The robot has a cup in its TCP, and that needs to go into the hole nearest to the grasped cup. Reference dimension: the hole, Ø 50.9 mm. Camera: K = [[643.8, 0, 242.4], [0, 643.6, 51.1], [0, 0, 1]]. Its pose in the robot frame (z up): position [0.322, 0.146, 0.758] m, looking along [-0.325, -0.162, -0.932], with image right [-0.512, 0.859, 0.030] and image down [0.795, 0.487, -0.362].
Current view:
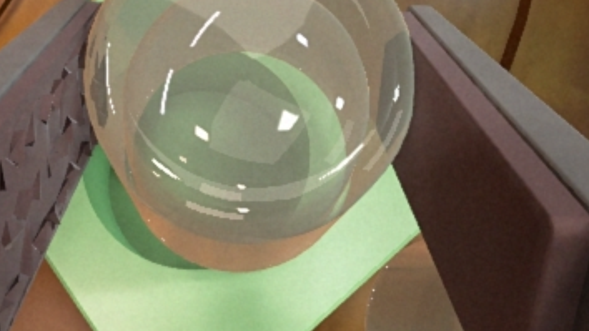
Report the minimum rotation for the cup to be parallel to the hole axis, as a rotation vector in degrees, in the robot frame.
[1, -2, 0]

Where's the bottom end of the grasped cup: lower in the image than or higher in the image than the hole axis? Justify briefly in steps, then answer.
Bottom at (239, 152), hole at (196, 149)
Gap along the axis ≈ 3.6 mm
Pushed straight in, it lands at (239, 156)
Its miss has a component of 6.4 px toward the bottom of the picture
Scale that way ≈ 4.42 px/mm
Offset = 6.4 / 4.42 = 1.4 mm
=> Lower

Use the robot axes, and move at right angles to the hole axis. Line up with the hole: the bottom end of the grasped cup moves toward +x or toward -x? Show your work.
Move to the right ≈ -9.5 mm, along [-0.51, 0.86, 0.00]
Move toward the bottom of the picture ≈ -1.4 mm, along [0.86, 0.51, 0.00]
x: -9.5 × -0.51 + -1.4 × 0.86 = 3.6 mm
=> +x

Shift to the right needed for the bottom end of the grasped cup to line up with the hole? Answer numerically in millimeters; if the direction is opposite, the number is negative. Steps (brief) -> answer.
Bottom at (239, 152), hole at (196, 149)
Gap along the axis ≈ 3.6 mm
Pushed straight in, it lands at (239, 156)
Its miss has a component of 42.7 px to the right
Scale that way ≈ 4.48 px/mm
Offset = 42.7 / 4.48 = 9.5 mm
=> -9.5

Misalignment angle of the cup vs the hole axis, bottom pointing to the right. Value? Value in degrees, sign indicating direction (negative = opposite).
0

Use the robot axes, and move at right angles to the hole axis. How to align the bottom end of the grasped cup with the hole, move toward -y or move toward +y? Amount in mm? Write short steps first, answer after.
Move to the right ≈ -9.5 mm, along [-0.51, 0.86, 0.00]
Move toward the bottom of the picture ≈ -1.4 mm, along [0.86, 0.51, 0.00]
y: -9.5 × 0.86 + -1.4 × 0.51 = -8.9 mm
=> -y, 8.9 mm

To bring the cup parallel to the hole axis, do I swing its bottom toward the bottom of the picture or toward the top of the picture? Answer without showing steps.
Down

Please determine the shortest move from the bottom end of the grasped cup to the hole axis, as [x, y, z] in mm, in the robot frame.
[3.6, -8.9, 0.0]
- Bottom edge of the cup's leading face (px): (239, 272)
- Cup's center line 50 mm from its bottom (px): (247, 88)
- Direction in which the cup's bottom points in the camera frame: [-0.03, 0.33, 0.94]
